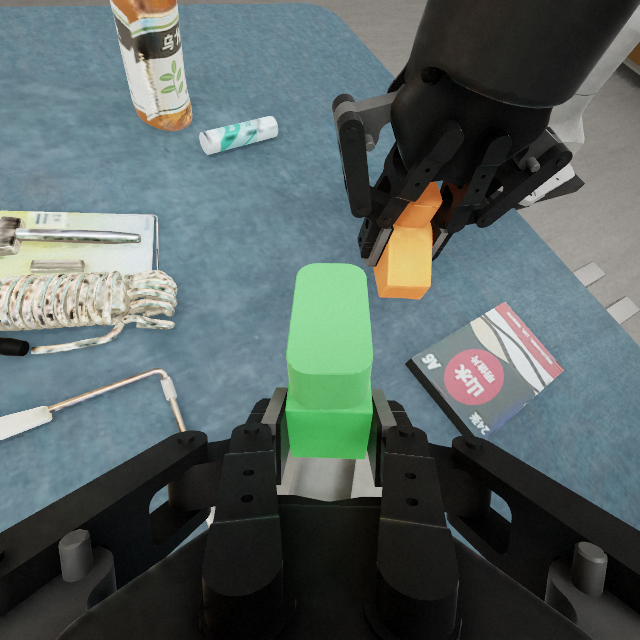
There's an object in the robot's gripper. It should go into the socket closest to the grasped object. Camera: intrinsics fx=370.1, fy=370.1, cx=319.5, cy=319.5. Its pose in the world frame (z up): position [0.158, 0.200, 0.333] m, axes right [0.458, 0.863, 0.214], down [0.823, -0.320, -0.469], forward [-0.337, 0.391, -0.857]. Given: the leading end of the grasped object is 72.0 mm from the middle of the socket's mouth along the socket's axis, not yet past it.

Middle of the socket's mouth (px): (328, 454)
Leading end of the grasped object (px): (329, 396)
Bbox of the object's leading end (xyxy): [291, 346, 366, 460]
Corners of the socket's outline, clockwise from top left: (311, 406), (362, 415), (349, 514), (286, 501)
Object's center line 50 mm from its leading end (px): (331, 320)
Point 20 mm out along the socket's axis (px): (328, 435)
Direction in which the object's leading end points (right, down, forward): [0.00, 0.72, 0.69]
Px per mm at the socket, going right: 1.6
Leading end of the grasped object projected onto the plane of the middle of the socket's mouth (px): (328, 473)

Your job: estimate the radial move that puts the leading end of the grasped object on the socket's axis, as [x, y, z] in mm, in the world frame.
[-10.1, 6.6, -4.8]

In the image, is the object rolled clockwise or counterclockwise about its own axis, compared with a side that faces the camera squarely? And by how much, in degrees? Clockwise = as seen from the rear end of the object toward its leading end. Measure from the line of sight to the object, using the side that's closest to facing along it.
0°

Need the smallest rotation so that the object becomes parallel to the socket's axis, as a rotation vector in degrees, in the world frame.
[-2, -4, -1]

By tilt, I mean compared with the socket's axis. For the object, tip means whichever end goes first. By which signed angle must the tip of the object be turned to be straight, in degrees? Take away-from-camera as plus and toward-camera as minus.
-5°

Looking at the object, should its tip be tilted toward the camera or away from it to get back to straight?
toward

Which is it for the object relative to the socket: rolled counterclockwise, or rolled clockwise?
Counterclockwise

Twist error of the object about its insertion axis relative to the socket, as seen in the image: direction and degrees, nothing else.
counterclockwise 9°

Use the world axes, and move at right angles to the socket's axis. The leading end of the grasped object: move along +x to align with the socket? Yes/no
No

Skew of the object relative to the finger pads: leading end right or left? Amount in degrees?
0°

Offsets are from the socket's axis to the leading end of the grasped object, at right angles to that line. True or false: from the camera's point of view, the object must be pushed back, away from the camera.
True

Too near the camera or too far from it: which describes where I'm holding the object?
Too near the camera.
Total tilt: 5°
